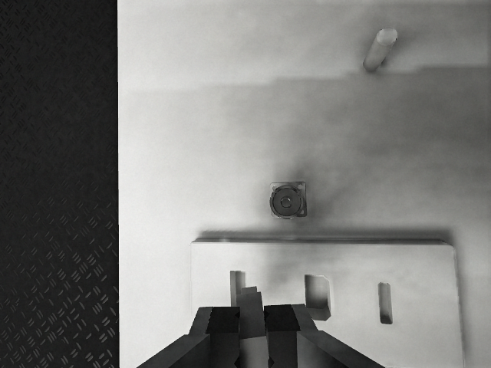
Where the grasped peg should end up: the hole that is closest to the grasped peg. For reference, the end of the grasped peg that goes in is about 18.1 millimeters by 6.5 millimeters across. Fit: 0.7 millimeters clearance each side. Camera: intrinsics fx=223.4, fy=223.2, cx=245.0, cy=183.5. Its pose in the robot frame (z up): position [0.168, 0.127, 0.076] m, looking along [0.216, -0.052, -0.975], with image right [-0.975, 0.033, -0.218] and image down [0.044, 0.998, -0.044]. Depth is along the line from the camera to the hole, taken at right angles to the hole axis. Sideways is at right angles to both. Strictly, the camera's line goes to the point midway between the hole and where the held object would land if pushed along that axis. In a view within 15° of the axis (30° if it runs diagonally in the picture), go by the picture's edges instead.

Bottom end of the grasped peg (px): (251, 308)
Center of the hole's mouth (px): (238, 292)
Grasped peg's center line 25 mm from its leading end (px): (253, 352)
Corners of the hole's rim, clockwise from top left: (229, 270), (245, 271), (246, 314), (231, 313)
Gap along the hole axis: 14.1 mm
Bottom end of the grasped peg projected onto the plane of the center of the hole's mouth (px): (257, 294)
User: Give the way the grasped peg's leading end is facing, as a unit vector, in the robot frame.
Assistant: [0.21, -0.02, -0.98]
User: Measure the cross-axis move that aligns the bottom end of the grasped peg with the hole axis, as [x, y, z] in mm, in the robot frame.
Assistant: [9.5, -0.2, 0.0]
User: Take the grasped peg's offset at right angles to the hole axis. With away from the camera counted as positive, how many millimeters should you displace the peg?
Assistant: 4.2 mm
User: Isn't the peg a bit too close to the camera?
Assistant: Yes
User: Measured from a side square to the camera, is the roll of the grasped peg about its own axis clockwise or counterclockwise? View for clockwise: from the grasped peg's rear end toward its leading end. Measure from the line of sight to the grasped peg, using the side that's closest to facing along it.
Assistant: Counterclockwise
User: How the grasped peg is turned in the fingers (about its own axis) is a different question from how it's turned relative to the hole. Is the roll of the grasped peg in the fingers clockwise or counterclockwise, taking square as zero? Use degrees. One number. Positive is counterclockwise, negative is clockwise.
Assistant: +6.0
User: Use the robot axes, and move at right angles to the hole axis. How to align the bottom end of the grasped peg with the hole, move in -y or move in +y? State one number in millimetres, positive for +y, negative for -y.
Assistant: -0.2
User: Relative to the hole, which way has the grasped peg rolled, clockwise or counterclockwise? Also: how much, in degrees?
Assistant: Counterclockwise, 5.7 degrees
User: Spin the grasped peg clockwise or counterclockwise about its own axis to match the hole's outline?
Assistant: Clockwise
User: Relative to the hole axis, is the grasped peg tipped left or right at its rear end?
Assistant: Right
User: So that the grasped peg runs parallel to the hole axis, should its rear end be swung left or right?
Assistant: Left
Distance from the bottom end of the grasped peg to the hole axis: 9.5 mm
